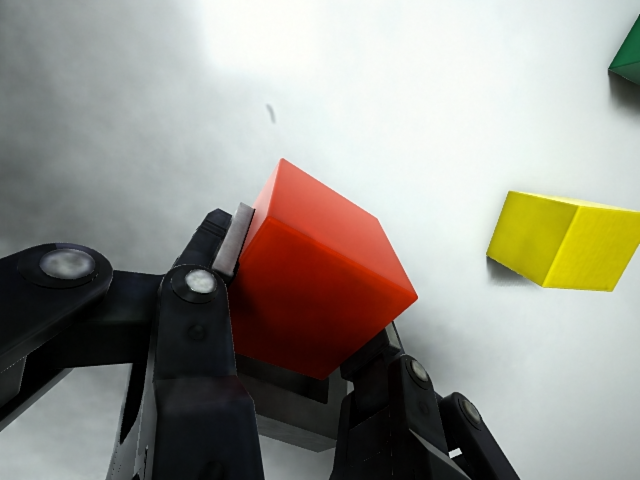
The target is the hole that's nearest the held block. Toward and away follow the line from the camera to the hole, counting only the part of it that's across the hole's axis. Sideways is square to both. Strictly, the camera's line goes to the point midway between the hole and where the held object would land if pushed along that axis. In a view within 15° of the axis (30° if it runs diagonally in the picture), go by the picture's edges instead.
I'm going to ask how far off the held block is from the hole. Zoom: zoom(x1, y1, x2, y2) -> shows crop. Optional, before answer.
zoom(40, 140, 380, 480)
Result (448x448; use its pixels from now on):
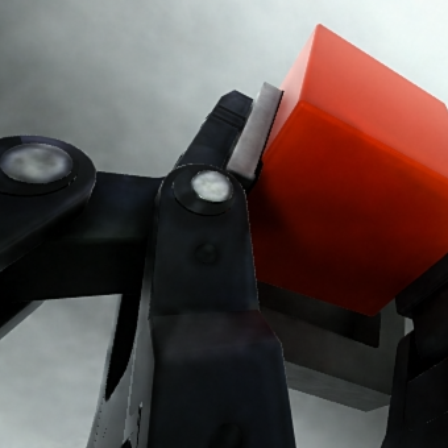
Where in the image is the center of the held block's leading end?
[302, 220]
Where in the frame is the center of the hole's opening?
[322, 242]
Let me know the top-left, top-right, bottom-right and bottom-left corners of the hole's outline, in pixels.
[277, 157], [388, 213], [378, 349], [216, 289]
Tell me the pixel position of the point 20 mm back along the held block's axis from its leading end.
[336, 178]
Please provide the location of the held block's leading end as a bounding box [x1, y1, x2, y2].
[195, 141, 373, 319]
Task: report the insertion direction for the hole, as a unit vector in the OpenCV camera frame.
[-0.53, 0.63, 0.57]
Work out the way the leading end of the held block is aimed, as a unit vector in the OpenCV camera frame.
[-0.56, 0.71, 0.42]
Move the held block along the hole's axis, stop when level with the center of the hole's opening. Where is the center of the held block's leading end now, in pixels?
[293, 231]
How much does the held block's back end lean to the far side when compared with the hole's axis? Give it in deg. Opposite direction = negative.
10
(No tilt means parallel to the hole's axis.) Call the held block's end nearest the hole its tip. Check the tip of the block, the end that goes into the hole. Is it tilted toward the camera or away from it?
Toward the camera
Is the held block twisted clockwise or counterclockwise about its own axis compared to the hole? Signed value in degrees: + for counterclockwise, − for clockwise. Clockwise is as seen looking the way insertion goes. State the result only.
5
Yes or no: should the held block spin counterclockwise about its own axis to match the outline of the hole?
No
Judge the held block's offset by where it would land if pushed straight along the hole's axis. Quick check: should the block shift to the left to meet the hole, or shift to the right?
It should shift to the right.
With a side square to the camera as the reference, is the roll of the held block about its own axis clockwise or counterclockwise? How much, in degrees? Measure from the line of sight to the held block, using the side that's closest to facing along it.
23 degrees counterclockwise
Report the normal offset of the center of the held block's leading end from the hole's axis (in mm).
10.6
